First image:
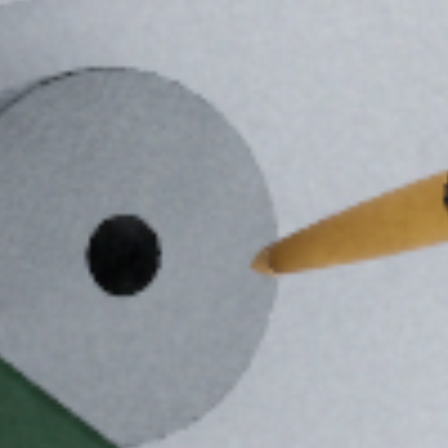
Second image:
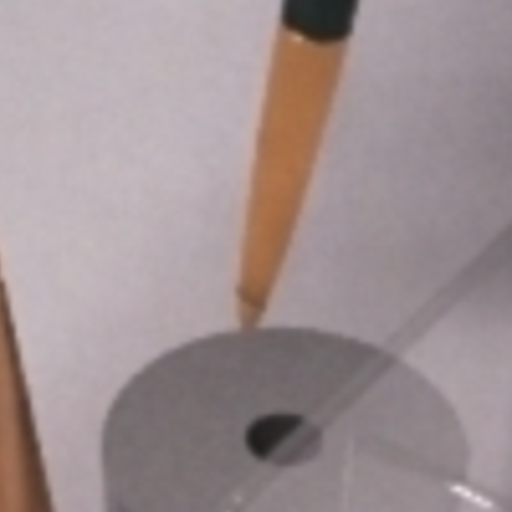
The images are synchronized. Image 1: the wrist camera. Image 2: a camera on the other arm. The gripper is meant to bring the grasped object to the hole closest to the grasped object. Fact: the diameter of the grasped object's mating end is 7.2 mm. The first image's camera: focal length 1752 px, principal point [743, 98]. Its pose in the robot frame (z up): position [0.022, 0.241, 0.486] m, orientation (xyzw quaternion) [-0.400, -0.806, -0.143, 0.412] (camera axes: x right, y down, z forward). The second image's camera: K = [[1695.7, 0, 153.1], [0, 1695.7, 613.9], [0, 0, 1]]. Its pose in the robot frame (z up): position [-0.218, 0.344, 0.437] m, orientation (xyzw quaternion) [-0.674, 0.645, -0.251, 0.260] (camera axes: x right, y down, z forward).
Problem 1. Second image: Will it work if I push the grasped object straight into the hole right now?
Not yet. Tilt the grasped object's back end 7° to the left and 4° away from the viewer, pivoting on its leading end. Move the grasped object 5.7 mm to the right and 1.7 mm away from the viewer. Then slide it straight in.
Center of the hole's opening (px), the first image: [124, 255]
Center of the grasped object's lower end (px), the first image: [249, 267]
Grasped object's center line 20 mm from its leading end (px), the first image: [348, 237]
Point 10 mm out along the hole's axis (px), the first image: [171, 251]
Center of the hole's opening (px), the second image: [284, 439]
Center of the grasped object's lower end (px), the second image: [244, 334]
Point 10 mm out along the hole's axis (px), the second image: [289, 378]
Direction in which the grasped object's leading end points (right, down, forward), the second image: [-0.13, 0.61, 0.78]
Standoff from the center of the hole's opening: 17.6 mm
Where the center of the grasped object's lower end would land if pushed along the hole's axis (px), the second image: [238, 445]
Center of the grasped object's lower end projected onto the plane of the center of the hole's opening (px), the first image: [164, 273]
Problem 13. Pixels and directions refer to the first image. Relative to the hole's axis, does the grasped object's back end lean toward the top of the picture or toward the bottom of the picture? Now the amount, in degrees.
Up, 8°
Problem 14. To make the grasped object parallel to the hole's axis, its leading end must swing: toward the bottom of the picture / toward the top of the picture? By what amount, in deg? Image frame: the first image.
Up, 8°
